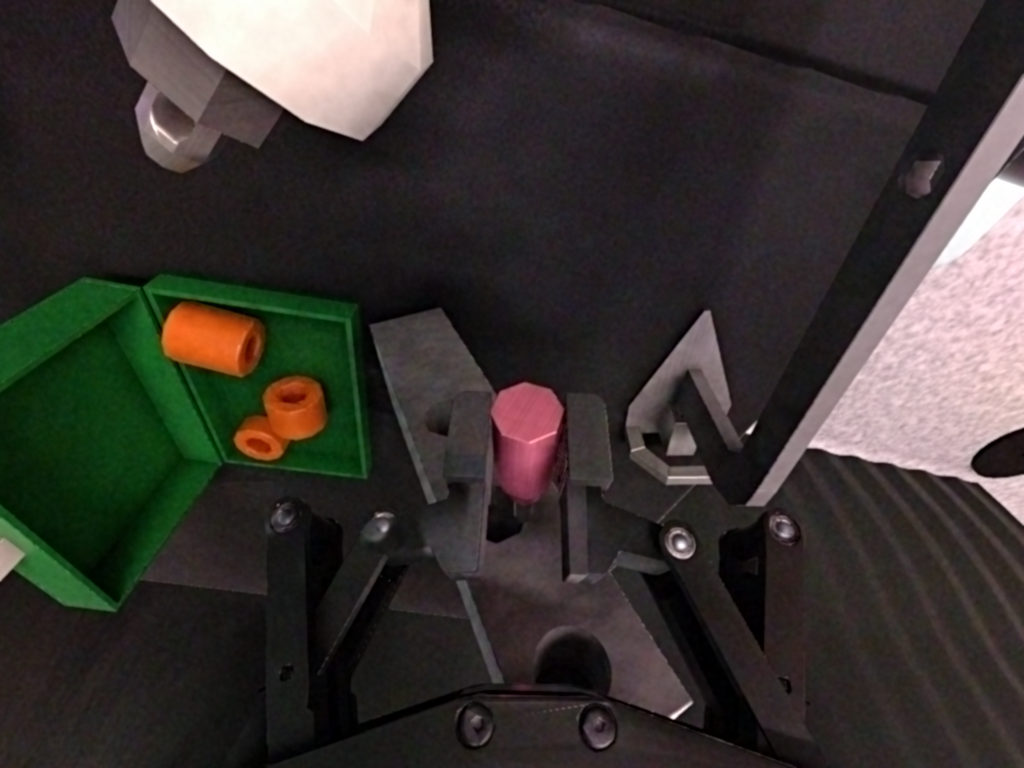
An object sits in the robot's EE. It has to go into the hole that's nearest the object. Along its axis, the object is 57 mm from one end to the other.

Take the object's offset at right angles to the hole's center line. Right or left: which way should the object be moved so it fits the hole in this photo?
left
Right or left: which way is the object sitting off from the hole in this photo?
right
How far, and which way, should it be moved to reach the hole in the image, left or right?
8.3 mm left
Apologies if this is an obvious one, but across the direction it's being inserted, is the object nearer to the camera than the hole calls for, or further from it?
nearer
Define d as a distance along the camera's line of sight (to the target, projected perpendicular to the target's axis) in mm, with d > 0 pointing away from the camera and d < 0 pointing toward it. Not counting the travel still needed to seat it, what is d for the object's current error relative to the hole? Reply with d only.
-3.1
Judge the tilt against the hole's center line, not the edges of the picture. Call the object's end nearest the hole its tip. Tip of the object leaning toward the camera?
No
